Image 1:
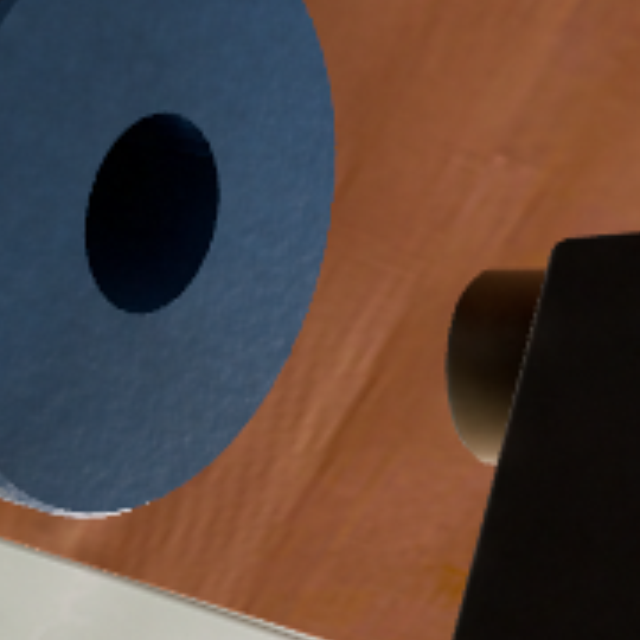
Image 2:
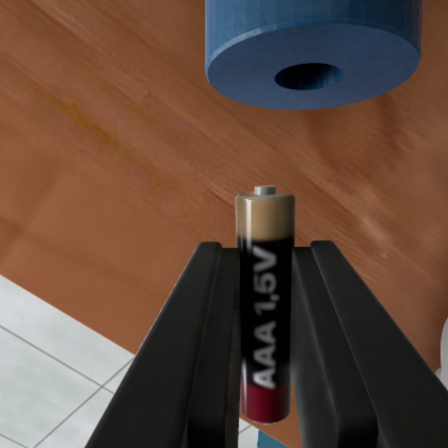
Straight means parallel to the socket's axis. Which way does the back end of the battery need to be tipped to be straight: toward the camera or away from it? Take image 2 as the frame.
The back end needs to be tipped toward the camera.
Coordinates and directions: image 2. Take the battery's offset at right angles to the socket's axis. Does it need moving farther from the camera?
Yes.
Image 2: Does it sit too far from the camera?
No.
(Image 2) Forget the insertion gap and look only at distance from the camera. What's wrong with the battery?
Too close to the camera.
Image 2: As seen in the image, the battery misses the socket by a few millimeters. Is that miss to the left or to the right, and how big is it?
To the left, 7.0 mm
